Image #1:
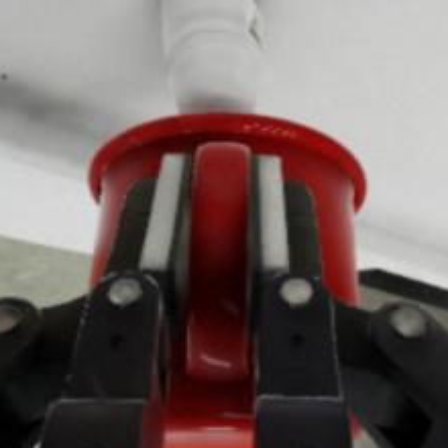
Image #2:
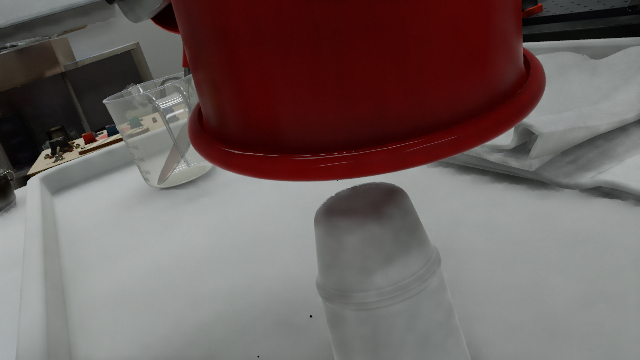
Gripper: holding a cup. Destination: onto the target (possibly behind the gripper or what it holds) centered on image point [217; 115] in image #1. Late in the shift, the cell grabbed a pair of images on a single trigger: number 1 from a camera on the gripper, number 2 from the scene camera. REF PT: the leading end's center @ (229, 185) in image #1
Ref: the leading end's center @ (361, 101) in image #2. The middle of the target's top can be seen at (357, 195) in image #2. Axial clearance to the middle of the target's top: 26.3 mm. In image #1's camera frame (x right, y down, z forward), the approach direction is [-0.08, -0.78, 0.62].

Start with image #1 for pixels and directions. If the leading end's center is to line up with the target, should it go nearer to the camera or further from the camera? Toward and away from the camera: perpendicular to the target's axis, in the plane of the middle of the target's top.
Nearer

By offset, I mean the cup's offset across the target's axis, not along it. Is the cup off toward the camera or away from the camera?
away from the camera

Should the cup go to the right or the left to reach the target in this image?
The left

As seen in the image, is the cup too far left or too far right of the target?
Too far right

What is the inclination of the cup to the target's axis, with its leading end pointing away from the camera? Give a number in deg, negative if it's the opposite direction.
-10

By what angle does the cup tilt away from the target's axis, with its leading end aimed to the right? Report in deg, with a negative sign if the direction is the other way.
4
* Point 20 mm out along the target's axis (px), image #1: (218, 158)
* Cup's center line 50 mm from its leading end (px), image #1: (223, 333)
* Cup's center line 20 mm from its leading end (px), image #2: (349, 26)
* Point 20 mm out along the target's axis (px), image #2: (338, 129)
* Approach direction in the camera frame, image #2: [0.27, 0.91, 0.32]
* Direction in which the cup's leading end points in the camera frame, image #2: [0.17, 0.87, 0.46]
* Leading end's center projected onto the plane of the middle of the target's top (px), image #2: (384, 190)
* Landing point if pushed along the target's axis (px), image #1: (226, 129)
